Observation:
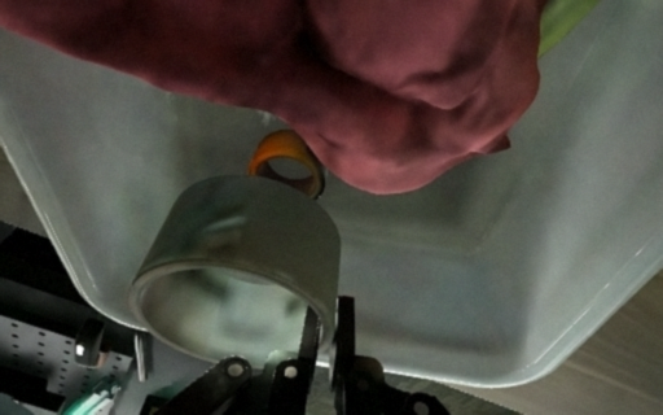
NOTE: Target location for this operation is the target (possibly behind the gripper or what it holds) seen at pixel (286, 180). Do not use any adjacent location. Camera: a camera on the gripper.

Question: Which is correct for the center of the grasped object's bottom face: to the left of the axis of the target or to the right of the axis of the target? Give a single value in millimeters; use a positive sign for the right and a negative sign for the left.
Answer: -4.4
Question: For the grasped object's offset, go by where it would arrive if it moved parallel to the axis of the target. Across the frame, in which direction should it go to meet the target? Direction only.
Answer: right
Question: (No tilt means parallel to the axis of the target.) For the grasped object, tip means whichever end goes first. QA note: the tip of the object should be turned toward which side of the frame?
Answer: Right
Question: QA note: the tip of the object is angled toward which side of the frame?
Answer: Left
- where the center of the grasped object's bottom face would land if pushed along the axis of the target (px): [279, 177]
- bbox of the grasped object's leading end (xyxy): [170, 173, 341, 290]
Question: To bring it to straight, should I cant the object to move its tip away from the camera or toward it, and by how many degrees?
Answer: Tip away from the camera, 4°
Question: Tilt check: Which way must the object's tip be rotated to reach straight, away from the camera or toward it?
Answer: The tip must be rotated 4° away from the camera.
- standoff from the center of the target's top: 54.0 mm
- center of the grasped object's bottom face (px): [256, 241]
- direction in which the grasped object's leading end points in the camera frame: [0.08, -0.70, 0.71]
